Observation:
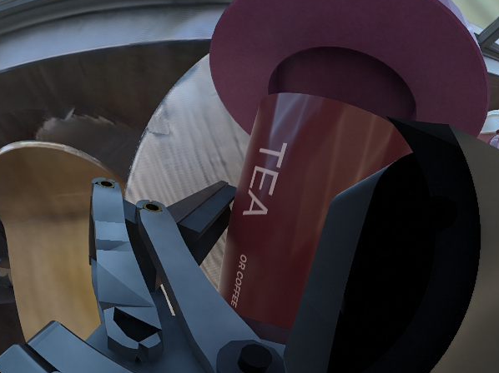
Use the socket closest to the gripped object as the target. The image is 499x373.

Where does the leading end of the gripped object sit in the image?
[336, 131]
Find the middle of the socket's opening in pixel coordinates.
[339, 111]
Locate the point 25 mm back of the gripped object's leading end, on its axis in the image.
[321, 177]
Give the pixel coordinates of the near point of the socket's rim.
[356, 50]
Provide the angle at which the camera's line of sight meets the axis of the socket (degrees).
48
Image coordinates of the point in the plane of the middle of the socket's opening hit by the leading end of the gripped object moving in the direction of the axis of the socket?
[344, 105]
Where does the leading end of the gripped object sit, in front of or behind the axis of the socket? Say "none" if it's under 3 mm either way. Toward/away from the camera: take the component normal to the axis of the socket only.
In front
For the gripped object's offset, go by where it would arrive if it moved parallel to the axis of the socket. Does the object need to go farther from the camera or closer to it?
Farther from the camera, by 5.7 mm.
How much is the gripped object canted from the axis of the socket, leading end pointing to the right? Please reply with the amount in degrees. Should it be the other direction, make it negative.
1
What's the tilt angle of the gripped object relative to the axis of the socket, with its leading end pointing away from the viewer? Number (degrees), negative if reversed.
-22
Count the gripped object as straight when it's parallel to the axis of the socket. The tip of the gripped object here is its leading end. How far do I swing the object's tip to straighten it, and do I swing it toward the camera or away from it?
22°, away from the camera
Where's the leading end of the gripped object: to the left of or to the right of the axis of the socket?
Right
